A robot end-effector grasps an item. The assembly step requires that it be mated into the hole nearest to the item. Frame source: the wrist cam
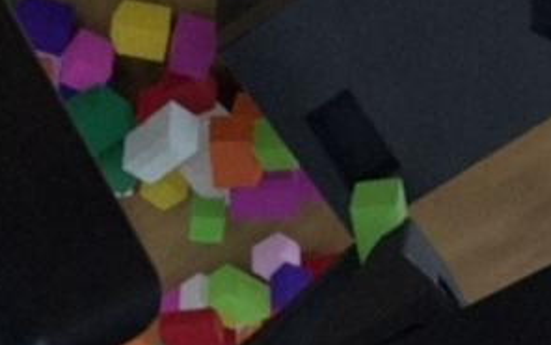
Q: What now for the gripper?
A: Tilt the item's rear end 13 deg right, pivoting on its leading end. Roll it 22 deg counterclockwise, as seen from its rear end. Shift the item 2.0 mm left and 10.2 mm toward the camera. Then guide it straight in.
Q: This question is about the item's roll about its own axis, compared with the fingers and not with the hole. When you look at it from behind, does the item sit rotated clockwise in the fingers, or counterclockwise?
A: clockwise
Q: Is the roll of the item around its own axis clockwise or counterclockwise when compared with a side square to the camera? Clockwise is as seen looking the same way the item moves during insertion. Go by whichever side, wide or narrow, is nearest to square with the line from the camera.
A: Counterclockwise
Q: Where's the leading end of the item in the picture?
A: (385, 220)
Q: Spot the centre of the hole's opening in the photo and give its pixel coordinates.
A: (350, 144)
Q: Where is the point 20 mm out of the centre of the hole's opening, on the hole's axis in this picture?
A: (364, 189)
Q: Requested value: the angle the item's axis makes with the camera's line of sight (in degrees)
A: 30
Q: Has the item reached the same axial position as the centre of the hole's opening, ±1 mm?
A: No
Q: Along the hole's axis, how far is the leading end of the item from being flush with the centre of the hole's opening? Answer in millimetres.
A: 13.5 mm
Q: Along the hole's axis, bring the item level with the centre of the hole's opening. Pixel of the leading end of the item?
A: (375, 189)
